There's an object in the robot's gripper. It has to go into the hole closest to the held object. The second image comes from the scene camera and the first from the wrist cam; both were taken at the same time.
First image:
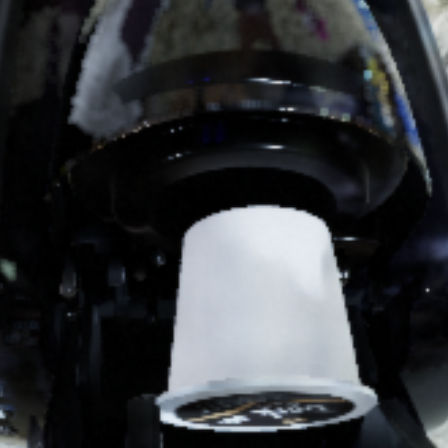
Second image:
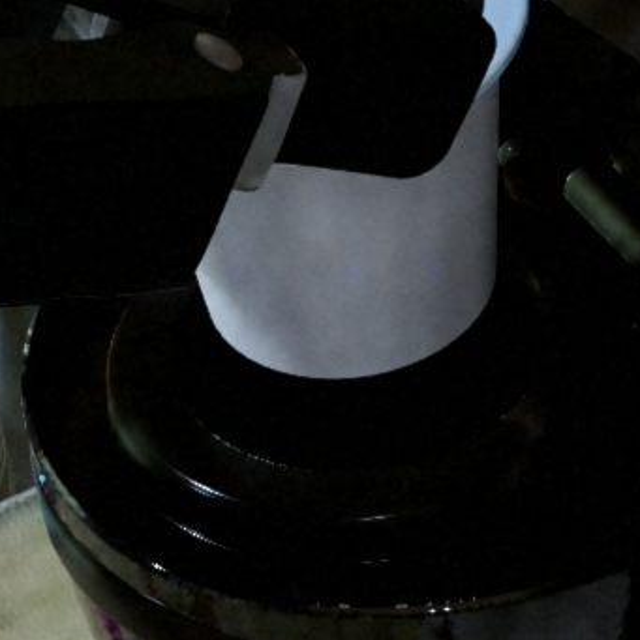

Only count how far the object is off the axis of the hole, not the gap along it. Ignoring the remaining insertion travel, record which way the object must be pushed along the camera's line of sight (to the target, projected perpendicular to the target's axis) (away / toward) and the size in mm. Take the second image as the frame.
Toward, 3.9 mm

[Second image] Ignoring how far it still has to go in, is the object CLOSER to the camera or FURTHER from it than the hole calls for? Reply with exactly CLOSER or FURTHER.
FURTHER
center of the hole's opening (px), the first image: (241, 213)
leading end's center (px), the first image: (256, 239)
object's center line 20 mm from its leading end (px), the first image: (261, 316)
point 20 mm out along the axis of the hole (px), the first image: (245, 288)
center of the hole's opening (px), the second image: (360, 337)
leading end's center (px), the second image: (351, 277)
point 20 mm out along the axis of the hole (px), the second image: (342, 216)
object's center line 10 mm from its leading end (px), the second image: (341, 217)
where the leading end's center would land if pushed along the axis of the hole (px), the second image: (357, 316)
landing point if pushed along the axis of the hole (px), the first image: (255, 216)

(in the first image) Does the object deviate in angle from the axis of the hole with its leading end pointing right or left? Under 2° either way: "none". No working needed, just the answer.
none

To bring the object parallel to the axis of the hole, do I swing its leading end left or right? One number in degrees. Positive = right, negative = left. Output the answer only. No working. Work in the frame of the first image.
0
